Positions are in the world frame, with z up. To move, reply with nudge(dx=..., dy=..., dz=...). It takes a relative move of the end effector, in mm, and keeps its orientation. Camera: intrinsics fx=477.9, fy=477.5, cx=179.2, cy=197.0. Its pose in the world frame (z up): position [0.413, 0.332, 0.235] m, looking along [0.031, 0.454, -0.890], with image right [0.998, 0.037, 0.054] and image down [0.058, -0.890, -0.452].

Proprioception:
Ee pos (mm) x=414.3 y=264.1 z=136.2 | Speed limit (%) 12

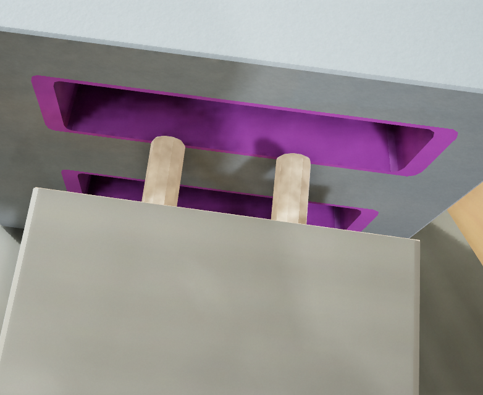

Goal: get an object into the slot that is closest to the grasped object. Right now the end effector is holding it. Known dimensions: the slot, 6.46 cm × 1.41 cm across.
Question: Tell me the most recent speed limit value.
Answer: 12%
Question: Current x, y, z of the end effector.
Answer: x=414.3 y=264.1 z=136.2
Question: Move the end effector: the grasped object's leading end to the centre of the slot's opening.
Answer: nudge(dx=1.3, dy=4.1, dz=0.1)
